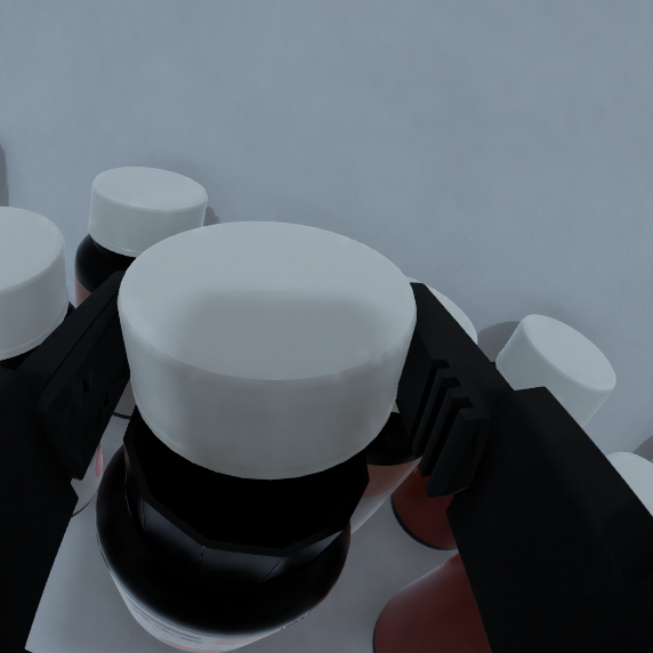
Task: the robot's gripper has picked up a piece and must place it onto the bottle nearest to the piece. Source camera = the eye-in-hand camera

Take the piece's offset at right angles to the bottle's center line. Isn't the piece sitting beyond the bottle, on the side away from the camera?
Yes
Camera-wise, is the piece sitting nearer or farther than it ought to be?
farther
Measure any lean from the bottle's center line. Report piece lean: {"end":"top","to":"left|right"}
{"end":"top","to":"left"}
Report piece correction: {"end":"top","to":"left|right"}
{"end":"top","to":"right"}
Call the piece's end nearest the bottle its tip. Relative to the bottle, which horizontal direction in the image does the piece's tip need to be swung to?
Left
